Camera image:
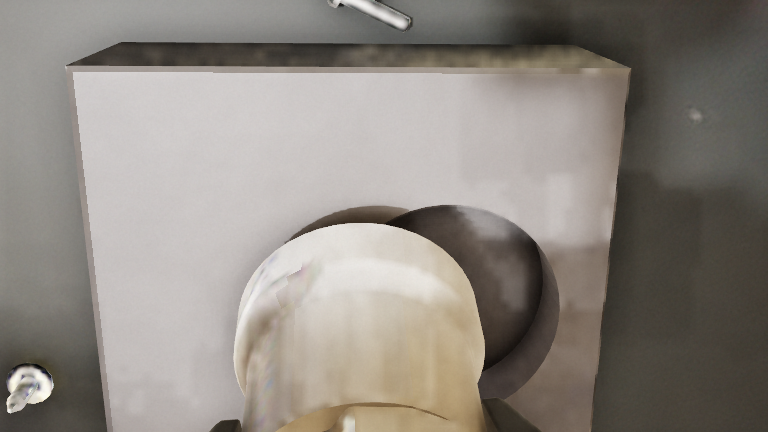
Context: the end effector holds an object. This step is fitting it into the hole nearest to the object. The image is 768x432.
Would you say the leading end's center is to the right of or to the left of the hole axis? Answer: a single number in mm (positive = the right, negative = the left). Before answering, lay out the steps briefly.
Leading end at (358, 321), hole at (445, 316)
Gap along the axis ≈ 4.5 mm
Pushed straight in, it lands at (357, 310)
Its miss has a component of 85.2 px to the left
Scale that way ≈ 5.64 px/mm
Offset = 85.2 / 5.64 = 15.1 mm
Final answer: -15.1

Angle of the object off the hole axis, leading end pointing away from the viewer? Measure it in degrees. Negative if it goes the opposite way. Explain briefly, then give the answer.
If it were straight, the object would be seen about 26° from end-on
It's seen about 39° from end-on
Its tail end leans 39 - 26 = 13° away from the viewer, so its leading end points toward the viewer
Final answer: -13

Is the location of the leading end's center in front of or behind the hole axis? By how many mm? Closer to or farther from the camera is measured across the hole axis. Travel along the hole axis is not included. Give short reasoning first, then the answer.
Leading end at (358, 321), hole at (445, 316)
Gap along the axis ≈ 4.5 mm
Pushed straight in, it lands at (357, 310)
Its miss has a component of 20.9 px toward the viewer
Scale that way ≈ 5.11 px/mm
Offset = 20.9 / 5.11 = 4.1 mm
Final answer: in front, 4.1 mm

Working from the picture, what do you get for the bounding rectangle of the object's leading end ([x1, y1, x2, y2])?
[238, 219, 475, 408]

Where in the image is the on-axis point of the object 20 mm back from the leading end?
(362, 407)

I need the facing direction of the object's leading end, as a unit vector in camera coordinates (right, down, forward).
[-0.06, -0.53, 0.85]

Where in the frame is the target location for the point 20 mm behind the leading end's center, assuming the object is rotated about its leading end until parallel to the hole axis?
(361, 381)
